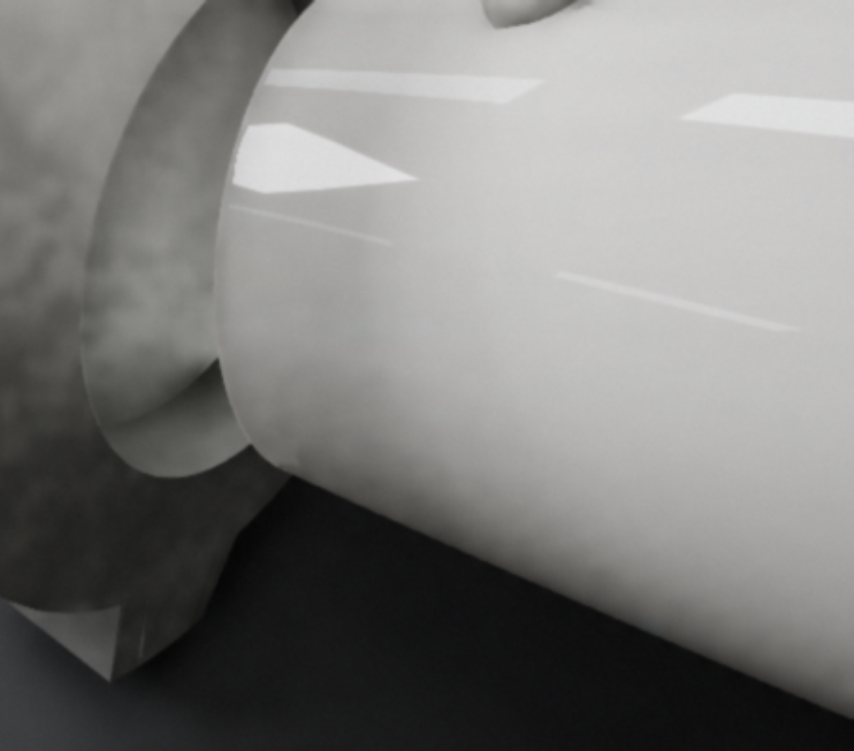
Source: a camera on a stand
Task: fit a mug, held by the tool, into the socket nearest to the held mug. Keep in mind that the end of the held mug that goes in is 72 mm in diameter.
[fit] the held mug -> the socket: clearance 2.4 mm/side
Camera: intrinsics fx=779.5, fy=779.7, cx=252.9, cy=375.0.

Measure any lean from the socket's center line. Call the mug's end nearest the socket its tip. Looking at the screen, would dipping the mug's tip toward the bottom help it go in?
No
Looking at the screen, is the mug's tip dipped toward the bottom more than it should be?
Yes
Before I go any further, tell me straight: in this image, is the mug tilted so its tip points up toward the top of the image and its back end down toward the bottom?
No
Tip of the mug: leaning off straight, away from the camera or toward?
Away
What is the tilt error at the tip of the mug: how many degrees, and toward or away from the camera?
4° away from the camera
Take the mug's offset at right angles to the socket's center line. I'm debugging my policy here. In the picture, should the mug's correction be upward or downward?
Downward
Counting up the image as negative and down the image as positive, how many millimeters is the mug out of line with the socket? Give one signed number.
-3.8 mm
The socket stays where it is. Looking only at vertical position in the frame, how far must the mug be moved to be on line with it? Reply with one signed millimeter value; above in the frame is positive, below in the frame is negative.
-3.8 mm
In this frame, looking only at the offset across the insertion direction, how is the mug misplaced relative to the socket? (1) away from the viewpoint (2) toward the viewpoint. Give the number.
1
